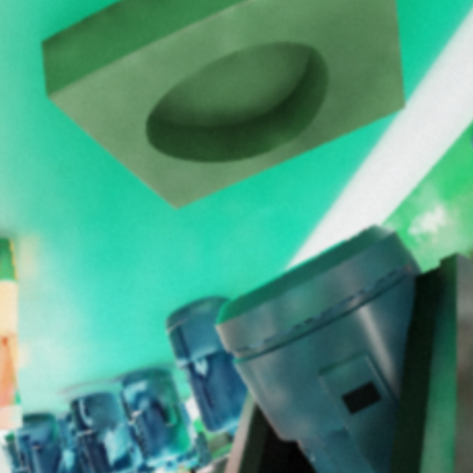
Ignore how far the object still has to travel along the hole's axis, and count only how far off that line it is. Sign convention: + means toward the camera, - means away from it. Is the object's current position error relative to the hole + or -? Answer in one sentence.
The error is -.

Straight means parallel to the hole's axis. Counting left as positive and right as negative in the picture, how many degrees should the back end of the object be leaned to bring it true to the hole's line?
6°

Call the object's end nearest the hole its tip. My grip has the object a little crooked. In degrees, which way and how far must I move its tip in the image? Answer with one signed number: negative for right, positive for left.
-6°

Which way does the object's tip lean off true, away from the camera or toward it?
Toward

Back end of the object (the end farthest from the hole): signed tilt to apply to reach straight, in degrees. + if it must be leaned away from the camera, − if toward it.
-18°
